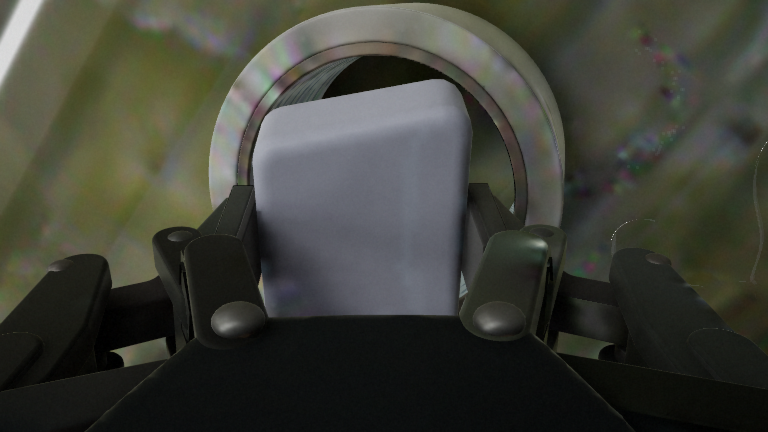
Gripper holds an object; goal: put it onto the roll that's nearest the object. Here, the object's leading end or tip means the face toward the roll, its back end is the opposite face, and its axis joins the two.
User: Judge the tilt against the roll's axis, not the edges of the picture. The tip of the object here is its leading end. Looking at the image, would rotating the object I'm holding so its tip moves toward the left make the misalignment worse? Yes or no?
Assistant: Yes

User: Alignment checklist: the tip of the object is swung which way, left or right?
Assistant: left

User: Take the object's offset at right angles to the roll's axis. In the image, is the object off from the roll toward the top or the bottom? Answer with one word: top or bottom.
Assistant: bottom

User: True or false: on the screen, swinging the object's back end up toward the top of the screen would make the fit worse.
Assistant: False
